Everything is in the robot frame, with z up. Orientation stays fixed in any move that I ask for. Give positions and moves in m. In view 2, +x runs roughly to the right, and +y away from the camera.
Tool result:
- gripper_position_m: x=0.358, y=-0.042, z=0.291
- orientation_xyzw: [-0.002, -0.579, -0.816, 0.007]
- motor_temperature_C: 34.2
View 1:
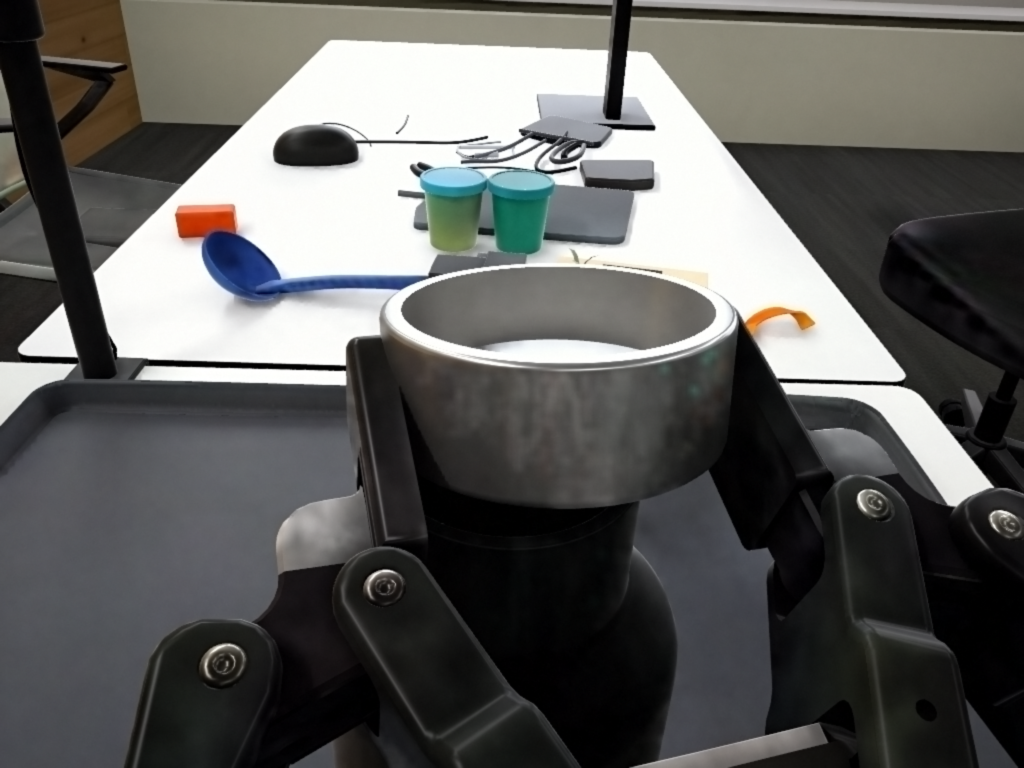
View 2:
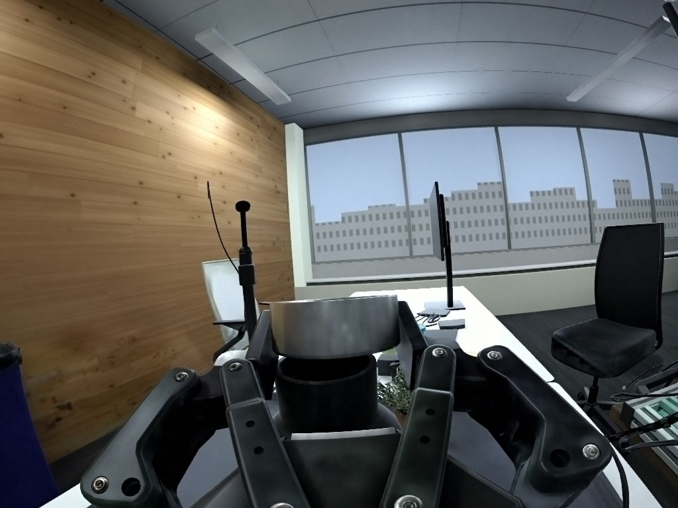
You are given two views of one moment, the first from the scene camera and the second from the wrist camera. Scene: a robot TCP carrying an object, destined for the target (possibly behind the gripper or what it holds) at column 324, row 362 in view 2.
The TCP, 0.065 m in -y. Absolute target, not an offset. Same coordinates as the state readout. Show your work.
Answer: Now at x=0.358, y=-0.042, z=0.291
Move by x=0.000, y=-0.065, z=0.000
x: 0.358 + 0.000 = 0.358
y: -0.042 - 0.065 = -0.107
z: 0.291 + 0.000 = 0.291
So: x=0.358, y=-0.107, z=0.291
